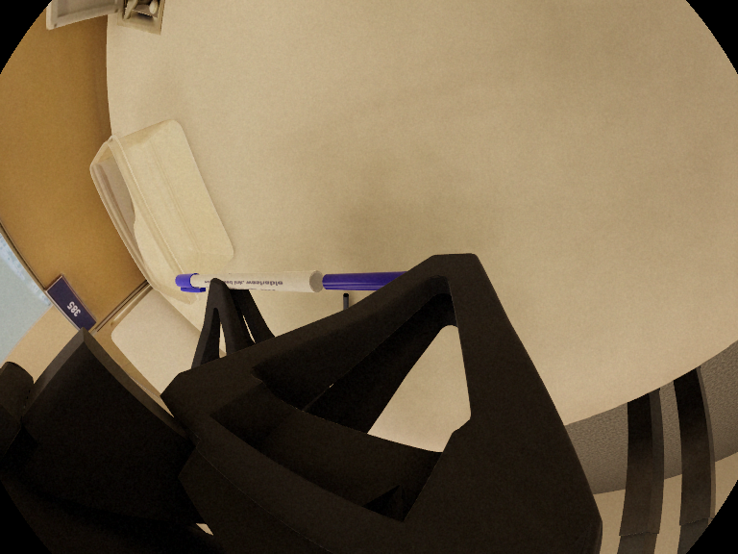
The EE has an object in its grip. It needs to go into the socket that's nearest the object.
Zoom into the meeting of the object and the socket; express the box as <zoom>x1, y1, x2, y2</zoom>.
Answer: <zoom>300, 210, 410, 320</zoom>
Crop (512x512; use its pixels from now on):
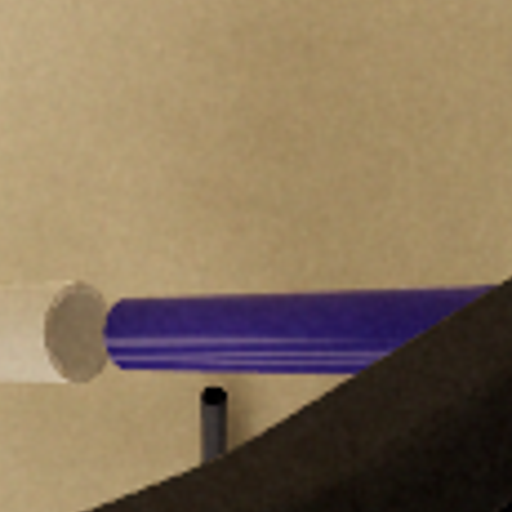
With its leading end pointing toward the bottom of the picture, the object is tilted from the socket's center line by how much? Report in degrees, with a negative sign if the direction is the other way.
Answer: 1
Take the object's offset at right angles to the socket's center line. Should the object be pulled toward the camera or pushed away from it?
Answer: pulled
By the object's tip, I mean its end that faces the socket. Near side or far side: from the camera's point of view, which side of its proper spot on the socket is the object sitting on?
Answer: Far side
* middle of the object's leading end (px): [128, 333]
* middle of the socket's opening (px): [79, 332]
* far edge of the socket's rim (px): [108, 333]
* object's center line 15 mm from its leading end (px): [278, 332]
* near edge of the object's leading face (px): [103, 333]
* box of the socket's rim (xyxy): [50, 291, 107, 374]
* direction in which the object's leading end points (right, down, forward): [-0.83, 0.02, 0.55]
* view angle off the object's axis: 48°
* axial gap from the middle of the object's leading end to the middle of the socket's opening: 2.2 mm
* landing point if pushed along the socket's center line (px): [108, 333]
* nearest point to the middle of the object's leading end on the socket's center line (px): [99, 333]
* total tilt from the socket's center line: 1°
